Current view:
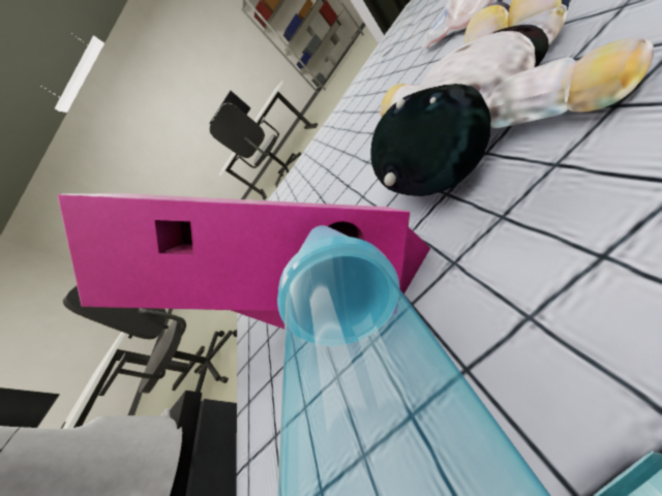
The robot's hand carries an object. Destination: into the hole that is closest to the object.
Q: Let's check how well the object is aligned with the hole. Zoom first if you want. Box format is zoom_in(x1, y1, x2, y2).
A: zoom_in(230, 190, 410, 370)
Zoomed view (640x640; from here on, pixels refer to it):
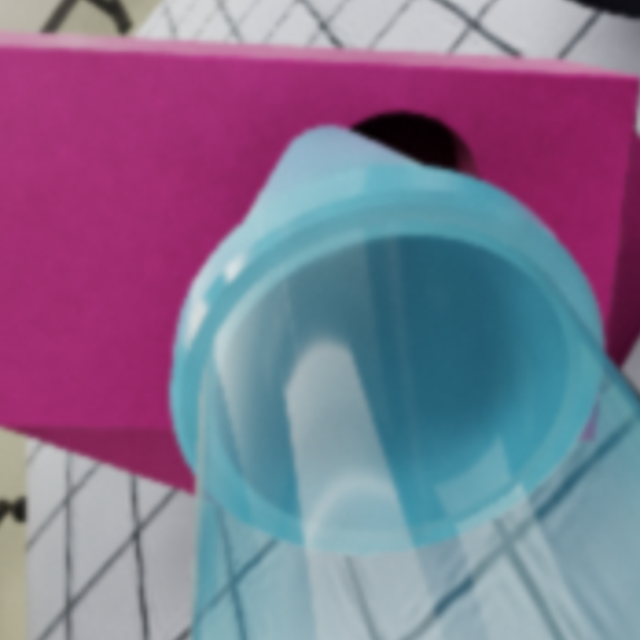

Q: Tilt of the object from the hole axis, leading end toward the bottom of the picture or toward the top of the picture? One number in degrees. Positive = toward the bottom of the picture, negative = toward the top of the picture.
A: -11

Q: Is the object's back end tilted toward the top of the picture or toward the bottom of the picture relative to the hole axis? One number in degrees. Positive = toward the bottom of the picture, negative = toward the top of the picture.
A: 11
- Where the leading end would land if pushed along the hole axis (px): (326, 165)

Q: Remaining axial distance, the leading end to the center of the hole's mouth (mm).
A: Can't tell exactly from nearly end-on: probably 0 to 7 mm. A side view would help.
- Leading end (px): (326, 167)

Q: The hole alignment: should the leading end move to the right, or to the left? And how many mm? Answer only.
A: Right, 9.3 mm

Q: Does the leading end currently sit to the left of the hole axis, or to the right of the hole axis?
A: Left

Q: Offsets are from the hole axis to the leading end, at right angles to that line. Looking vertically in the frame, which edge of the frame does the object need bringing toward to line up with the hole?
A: The bottom edge

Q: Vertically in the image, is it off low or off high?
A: High
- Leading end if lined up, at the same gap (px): (400, 196)
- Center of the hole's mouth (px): (399, 193)
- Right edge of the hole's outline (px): (480, 192)
